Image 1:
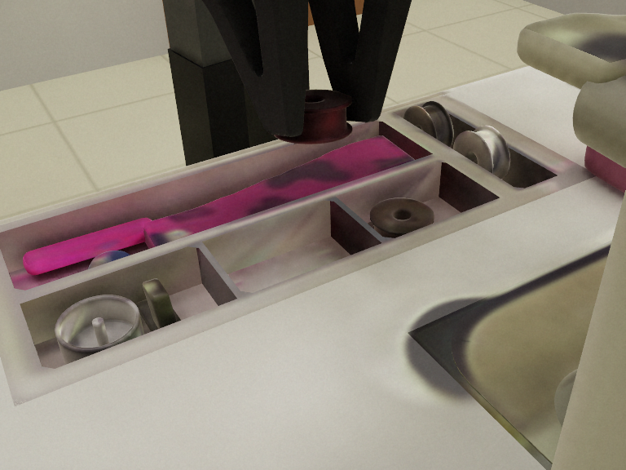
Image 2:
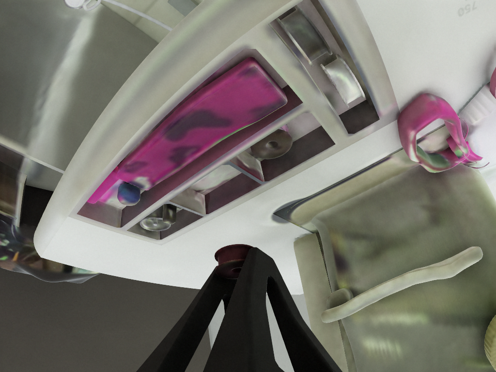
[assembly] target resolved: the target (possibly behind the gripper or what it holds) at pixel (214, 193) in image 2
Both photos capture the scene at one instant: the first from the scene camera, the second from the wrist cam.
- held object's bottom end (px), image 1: (312, 131)
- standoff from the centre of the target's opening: 36.1 mm
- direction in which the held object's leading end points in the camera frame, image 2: [-0.12, -0.73, 0.67]
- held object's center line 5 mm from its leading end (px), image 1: (312, 112)
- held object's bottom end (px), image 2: (236, 254)
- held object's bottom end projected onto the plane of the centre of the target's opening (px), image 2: (227, 191)
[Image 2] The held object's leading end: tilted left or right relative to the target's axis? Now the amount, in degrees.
right, 2°
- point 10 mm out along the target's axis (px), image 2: (215, 209)
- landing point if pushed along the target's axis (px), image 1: (316, 243)
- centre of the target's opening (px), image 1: (291, 242)
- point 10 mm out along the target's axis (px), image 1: (289, 213)
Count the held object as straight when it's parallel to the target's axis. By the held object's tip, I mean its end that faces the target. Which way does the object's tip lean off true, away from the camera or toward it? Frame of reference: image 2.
Away
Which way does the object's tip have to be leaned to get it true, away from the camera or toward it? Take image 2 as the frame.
Toward
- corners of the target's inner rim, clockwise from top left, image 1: (201, 241), (330, 197), (382, 243), (244, 296)
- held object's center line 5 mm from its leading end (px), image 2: (237, 264)
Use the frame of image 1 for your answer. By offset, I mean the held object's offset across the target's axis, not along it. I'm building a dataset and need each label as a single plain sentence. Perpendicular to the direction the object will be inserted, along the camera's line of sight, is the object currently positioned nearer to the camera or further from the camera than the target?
It is positioned nearer to the camera.
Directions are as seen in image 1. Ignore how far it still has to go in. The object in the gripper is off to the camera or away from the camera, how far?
To the camera, 1.4 mm.
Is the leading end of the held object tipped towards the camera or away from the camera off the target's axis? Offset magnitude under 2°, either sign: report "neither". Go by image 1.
towards
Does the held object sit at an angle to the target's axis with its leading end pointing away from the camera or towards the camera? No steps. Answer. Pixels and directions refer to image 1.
towards
